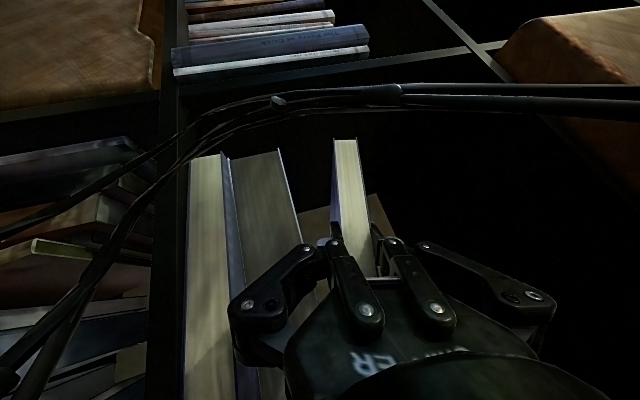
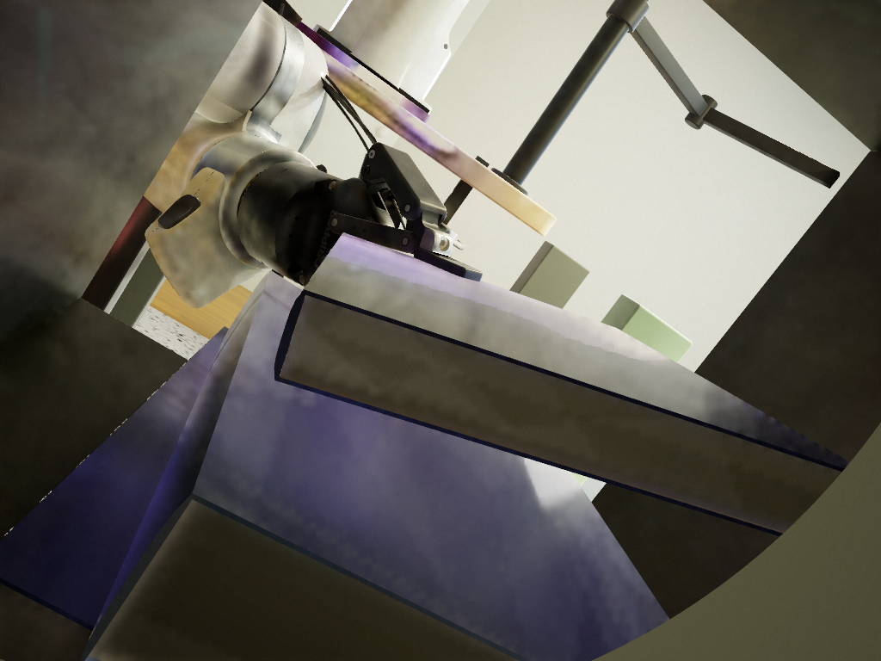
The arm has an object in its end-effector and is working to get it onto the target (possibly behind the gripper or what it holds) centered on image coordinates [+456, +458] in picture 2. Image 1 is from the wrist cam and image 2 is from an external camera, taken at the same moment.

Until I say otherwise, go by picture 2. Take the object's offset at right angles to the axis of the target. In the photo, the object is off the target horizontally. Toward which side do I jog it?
The right side

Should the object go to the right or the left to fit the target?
It should go to the right.

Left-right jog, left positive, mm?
-6.9 mm

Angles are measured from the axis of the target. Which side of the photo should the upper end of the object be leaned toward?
The right.

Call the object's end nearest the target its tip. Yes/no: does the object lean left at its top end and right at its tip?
yes

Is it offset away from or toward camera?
Away
